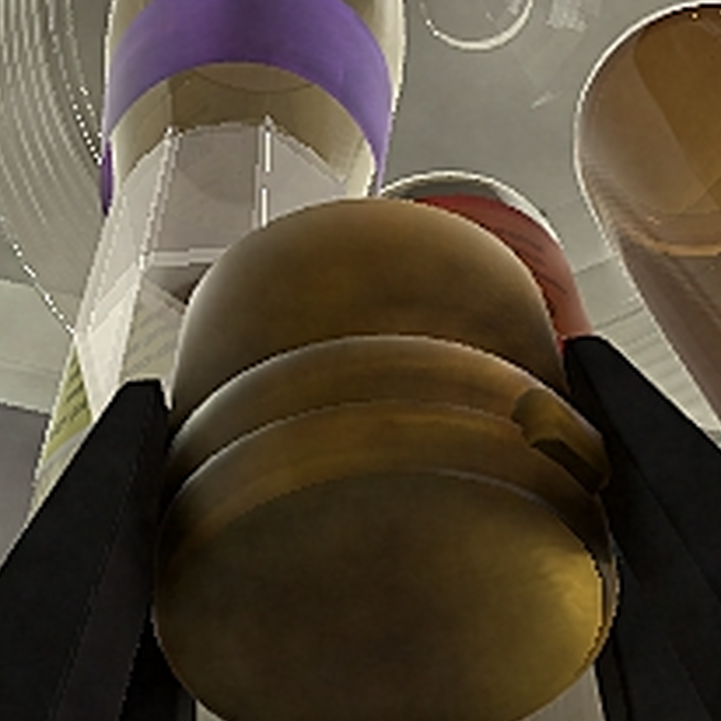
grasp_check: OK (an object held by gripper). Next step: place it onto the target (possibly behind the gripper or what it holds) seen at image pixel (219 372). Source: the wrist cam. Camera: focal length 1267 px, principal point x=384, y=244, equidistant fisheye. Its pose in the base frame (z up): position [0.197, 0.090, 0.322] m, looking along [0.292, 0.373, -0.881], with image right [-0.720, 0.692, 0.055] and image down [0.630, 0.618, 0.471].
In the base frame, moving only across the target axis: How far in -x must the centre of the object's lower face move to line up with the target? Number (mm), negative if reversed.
-12.6
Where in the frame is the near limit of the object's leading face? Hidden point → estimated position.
x=375, y=191
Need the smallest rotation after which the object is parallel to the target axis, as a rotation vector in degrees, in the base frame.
[3, -2, 0]
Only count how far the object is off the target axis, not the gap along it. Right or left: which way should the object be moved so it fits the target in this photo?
left
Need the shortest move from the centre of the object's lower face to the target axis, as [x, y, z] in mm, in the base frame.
[12.6, -6.8, 0.0]
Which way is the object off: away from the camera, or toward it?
toward
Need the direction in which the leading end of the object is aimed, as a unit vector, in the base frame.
[-0.04, -0.05, -1.00]
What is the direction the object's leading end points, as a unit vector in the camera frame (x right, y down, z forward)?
[-0.06, -0.53, 0.85]
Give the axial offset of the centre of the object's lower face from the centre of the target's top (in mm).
3.6 mm
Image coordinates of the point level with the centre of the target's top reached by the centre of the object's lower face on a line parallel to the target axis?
x=363, y=334
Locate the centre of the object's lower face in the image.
x=365, y=355
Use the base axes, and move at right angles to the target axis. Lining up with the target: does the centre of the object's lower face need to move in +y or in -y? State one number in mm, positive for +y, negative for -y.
-6.8
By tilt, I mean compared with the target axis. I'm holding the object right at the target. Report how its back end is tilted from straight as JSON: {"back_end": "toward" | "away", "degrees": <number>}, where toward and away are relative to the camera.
{"back_end": "away", "degrees": 4}
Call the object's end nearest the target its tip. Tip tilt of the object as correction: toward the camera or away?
As correction, the tip should be tilted 4° away from the camera.
